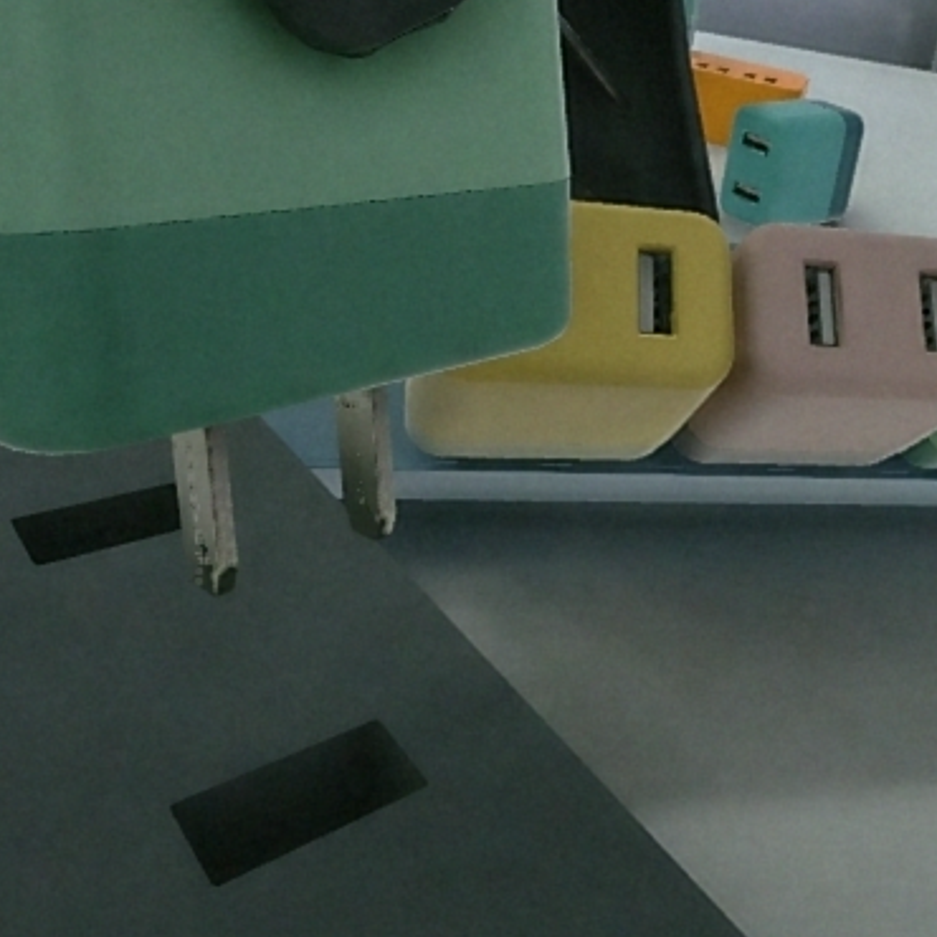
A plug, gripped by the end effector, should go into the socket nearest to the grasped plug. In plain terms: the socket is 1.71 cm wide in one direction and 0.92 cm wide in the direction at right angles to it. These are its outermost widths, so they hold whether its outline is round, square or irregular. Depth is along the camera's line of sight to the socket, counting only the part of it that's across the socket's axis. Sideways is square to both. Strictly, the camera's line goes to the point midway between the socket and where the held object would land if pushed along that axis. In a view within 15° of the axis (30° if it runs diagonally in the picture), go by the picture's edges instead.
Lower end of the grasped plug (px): (296, 560)
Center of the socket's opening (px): (304, 794)
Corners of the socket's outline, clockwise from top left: (167, 805), (377, 718), (430, 784), (213, 888)
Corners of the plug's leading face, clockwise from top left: (188, 582), (363, 524), (396, 540), (219, 603)
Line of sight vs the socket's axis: 45°
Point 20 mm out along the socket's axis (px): (319, 587)

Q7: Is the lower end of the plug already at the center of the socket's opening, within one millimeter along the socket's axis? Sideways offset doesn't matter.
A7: No
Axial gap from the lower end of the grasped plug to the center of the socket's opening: 18.0 mm
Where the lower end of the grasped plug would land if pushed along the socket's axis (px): (285, 739)
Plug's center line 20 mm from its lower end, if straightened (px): (311, 332)

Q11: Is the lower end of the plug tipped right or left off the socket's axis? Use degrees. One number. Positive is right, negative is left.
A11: 8

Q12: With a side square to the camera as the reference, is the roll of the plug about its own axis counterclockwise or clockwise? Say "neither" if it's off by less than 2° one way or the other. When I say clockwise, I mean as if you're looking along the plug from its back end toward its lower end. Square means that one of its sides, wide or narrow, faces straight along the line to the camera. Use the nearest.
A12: Counterclockwise

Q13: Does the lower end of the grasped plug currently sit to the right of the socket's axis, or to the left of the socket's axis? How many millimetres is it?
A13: Left, 1.7 mm

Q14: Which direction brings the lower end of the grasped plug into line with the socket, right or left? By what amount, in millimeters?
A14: Right, 1.7 mm

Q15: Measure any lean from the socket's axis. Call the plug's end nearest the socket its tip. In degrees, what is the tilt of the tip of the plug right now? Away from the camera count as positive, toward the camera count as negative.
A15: -12°

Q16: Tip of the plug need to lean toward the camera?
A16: No

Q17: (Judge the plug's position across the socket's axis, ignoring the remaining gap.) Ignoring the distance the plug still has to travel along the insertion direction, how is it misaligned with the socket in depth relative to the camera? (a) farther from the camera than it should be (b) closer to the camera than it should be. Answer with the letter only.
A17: a
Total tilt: 15°
